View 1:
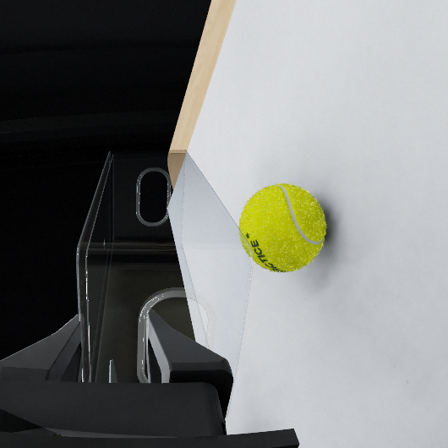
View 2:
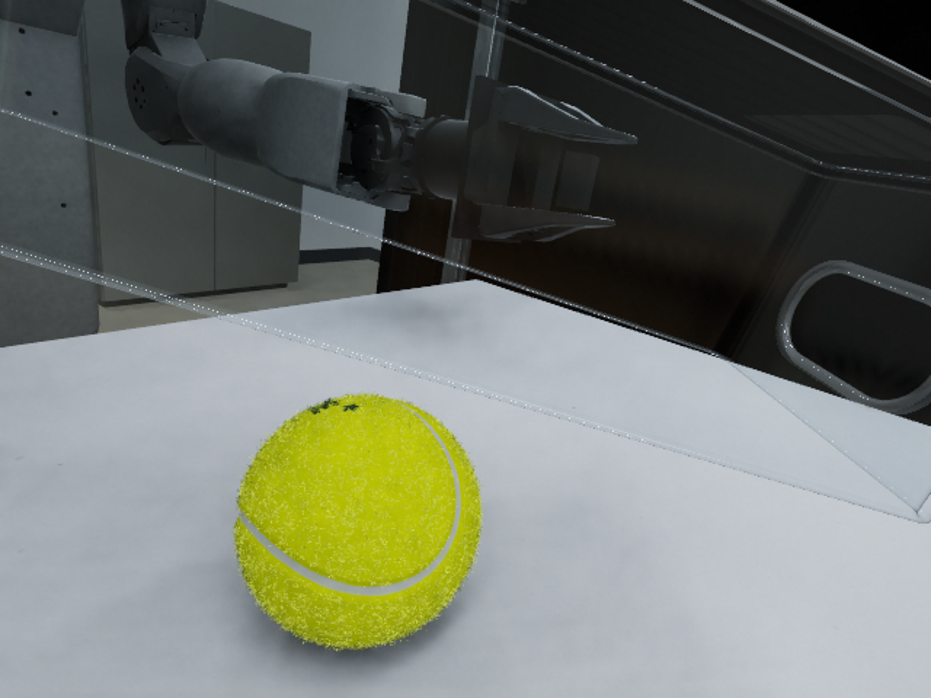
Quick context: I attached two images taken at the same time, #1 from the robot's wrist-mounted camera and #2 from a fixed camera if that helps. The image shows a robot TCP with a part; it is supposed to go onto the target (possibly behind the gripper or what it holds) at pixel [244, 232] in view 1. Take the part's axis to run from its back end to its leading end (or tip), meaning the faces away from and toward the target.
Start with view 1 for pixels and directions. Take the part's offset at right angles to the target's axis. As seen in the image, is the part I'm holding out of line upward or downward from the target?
downward
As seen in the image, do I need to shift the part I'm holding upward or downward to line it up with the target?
upward
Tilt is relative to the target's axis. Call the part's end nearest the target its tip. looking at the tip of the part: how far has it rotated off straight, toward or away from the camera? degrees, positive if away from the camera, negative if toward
-9°
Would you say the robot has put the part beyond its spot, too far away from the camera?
Yes
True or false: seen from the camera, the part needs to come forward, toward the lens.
True
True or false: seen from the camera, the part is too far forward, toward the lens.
False
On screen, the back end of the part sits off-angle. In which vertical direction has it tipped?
Up
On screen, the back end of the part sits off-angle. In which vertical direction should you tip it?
Down
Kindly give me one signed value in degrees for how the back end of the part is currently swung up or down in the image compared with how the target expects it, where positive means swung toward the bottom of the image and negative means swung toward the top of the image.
-7°
